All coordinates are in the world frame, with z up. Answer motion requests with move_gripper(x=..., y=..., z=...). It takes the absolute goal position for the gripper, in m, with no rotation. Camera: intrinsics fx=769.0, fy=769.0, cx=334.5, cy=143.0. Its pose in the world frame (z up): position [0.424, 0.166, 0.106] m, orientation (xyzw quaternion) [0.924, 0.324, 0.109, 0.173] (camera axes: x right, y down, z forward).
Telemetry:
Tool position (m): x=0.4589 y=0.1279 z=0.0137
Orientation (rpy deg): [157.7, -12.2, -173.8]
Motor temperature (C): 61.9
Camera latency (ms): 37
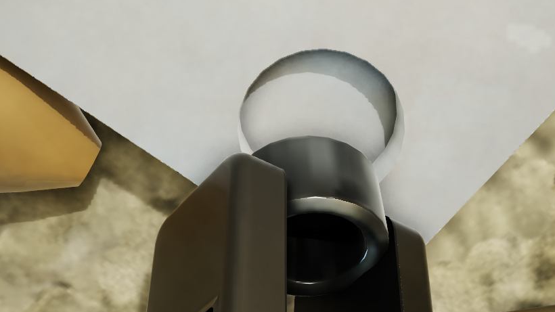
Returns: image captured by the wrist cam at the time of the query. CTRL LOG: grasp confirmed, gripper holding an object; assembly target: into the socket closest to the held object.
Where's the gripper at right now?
x=0.4589 y=0.1279 z=0.0137
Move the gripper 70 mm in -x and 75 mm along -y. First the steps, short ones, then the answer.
Now at x=0.4589 y=0.1279 z=0.0137
Move by x=-0.0700 y=-0.0750 z=0.0000
x: 0.4589 - 0.0700 = 0.3889
y: 0.1279 - 0.0750 = 0.0529
z: 0.0137 + 0.0000 = 0.0137
So: move_gripper(x=0.3889, y=0.0529, z=0.0137)
